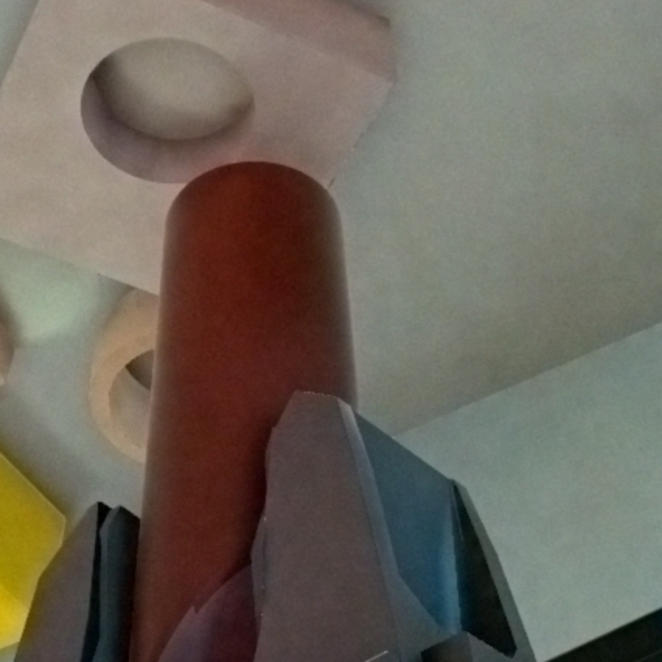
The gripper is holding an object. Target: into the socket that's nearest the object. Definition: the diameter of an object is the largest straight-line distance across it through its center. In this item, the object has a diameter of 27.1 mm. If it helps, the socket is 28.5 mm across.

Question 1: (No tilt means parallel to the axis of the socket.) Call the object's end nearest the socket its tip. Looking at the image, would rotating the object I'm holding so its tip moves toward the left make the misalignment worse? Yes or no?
Yes
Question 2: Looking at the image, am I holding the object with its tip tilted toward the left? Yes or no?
Yes
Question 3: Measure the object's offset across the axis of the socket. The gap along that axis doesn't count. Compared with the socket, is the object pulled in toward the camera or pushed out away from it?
Pushed out
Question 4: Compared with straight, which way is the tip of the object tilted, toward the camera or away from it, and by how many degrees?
Toward the camera, 4°
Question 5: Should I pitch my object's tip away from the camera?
Yes.
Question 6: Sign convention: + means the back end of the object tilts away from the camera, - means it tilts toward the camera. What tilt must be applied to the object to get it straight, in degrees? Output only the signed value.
-4
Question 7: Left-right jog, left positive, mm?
15.2 mm
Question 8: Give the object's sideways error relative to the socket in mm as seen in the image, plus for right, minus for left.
+15.2 mm
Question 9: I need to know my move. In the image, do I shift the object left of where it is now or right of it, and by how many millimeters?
Left of it, 15.2 mm
